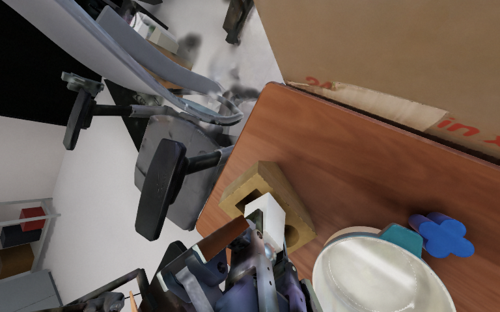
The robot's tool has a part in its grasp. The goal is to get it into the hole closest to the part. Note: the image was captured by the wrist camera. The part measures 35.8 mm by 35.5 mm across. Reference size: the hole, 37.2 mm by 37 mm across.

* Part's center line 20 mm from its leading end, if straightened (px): (265, 219)
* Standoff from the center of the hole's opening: 0.6 cm
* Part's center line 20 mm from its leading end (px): (264, 219)
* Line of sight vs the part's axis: 36.0 degrees
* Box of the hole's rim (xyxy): [234, 188, 276, 224]

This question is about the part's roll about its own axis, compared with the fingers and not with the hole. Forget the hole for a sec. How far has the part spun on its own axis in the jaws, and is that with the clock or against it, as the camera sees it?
5.3 degrees with the clock
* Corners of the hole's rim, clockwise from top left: (234, 205), (256, 188), (276, 208), (254, 224)
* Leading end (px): (265, 209)
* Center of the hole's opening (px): (255, 206)
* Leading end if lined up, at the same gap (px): (255, 209)

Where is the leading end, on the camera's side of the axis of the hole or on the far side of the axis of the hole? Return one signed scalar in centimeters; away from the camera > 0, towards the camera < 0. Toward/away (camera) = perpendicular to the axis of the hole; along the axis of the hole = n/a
-0.1
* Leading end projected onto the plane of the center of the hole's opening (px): (265, 206)

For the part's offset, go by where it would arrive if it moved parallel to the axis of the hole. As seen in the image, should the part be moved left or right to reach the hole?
Left

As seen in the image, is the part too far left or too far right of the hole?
Too far right

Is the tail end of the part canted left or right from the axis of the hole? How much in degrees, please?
3.4 degrees left

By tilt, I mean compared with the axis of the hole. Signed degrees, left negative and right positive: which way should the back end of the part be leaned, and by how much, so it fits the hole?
+3.4°
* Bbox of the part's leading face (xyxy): [245, 191, 285, 225]

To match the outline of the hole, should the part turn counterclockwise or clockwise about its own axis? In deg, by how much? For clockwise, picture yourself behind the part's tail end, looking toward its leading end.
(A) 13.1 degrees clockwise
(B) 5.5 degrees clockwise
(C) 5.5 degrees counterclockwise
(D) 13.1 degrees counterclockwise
C

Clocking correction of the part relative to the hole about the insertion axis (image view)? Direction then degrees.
CCW 5.5 deg

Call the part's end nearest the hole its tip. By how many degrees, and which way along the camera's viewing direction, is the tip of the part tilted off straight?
2.9° toward the camera
